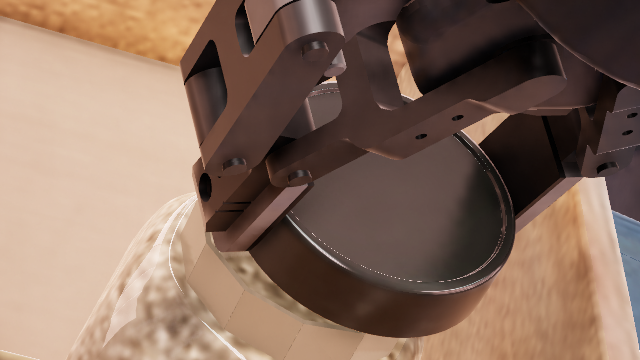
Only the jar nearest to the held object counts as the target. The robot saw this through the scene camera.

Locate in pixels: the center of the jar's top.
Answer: (315,239)
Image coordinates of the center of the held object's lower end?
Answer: (360,228)
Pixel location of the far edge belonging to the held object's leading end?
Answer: (402,151)
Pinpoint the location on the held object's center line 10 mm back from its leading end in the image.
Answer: (376,200)
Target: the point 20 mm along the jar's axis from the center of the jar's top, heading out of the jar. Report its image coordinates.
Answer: (348,179)
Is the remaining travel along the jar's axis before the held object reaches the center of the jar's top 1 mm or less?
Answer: No
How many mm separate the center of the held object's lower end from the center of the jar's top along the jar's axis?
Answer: 7 mm
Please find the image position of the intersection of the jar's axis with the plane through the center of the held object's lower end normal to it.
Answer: (326,218)
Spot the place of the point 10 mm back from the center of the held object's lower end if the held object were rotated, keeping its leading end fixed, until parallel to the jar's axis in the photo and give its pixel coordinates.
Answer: (377,198)
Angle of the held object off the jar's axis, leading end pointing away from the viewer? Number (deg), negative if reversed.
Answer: +4
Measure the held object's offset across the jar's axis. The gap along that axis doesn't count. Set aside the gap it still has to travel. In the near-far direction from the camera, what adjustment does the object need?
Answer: Move it nearer the camera.
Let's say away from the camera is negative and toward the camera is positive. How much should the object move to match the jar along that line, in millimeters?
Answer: +3 mm
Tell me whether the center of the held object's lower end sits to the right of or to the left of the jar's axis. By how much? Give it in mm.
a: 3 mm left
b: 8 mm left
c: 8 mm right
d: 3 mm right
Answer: c
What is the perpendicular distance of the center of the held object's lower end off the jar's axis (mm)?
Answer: 9
